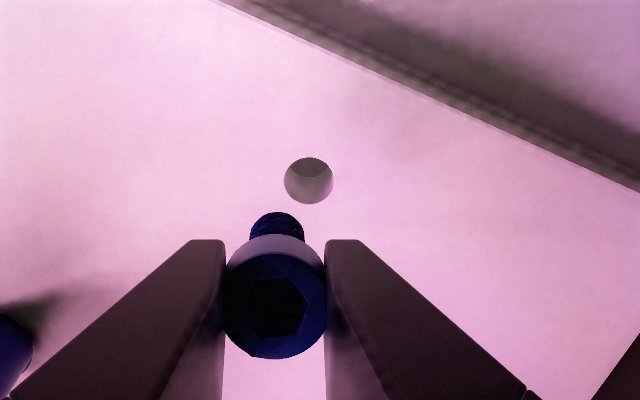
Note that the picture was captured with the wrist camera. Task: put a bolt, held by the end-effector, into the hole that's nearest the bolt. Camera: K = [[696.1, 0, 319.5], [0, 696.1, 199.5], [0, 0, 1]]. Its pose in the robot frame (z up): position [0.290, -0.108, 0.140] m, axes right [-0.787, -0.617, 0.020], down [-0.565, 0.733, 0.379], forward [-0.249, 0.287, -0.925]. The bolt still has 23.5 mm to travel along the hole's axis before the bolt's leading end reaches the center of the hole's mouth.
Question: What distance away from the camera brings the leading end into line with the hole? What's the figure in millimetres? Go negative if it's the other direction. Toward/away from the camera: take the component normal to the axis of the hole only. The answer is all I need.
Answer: -0.4
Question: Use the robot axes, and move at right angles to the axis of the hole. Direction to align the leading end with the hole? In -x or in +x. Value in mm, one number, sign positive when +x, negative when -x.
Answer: -3.8
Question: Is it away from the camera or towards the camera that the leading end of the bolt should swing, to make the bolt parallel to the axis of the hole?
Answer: towards
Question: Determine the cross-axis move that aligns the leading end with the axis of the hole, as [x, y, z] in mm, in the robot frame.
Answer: [-3.8, -3.2, 0.0]
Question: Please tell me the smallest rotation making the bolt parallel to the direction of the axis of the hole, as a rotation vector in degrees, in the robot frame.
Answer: [-8, -5, 0]
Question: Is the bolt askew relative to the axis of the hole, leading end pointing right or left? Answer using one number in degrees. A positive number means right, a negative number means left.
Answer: -1
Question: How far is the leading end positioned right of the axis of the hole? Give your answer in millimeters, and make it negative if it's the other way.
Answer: -5.0
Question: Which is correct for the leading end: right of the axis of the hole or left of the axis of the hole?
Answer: left
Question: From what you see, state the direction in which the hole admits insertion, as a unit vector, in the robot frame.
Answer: [0.00, 0.00, -1.00]
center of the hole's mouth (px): [309, 181]
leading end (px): [277, 237]
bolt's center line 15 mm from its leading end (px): [275, 268]
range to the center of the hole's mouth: 12.7 cm
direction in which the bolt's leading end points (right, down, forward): [-0.04, -0.22, 0.97]
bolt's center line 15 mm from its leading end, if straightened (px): [273, 285]
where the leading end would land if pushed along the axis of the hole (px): [281, 182]
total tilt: 10°
